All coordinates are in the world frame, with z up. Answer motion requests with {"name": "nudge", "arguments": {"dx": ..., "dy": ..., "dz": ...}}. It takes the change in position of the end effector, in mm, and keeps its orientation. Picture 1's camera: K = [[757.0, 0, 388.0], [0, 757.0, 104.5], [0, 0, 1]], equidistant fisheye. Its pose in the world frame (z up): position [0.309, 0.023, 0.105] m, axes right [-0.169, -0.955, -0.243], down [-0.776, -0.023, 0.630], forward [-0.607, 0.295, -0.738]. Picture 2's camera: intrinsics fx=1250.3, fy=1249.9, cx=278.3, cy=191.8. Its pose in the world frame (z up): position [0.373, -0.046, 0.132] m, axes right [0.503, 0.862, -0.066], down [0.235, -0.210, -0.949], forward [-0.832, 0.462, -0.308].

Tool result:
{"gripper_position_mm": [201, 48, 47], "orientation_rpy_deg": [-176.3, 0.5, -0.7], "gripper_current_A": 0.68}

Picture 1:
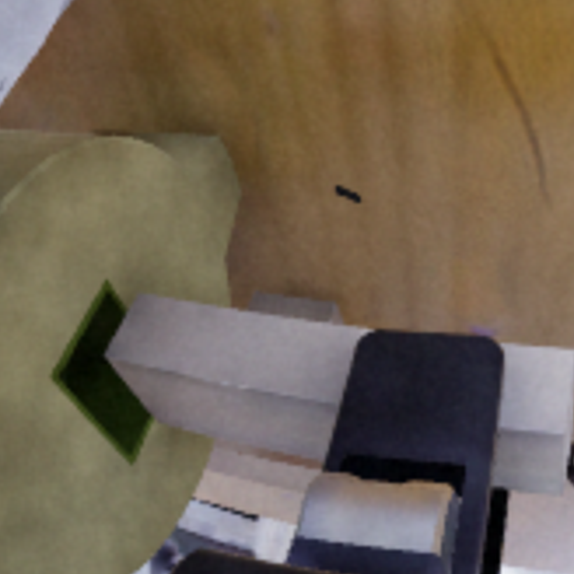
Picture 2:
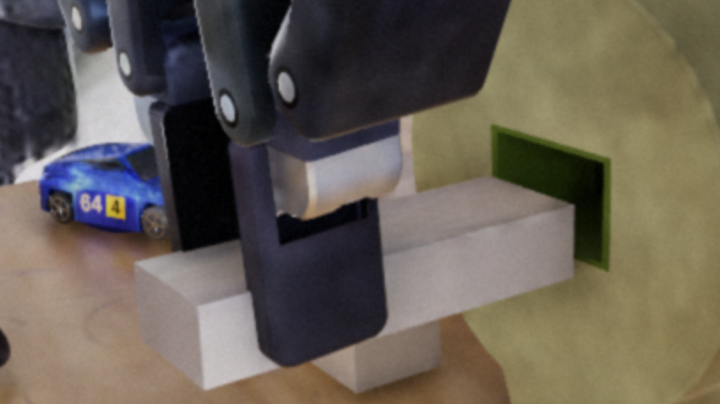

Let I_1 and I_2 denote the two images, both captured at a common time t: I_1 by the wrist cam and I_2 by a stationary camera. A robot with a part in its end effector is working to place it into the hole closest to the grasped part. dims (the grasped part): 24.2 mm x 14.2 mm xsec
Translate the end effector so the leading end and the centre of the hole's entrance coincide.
{"name": "nudge", "arguments": {"dx": 2, "dy": 3, "dz": 6}}
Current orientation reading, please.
[-176.3, 0.5, -0.7]
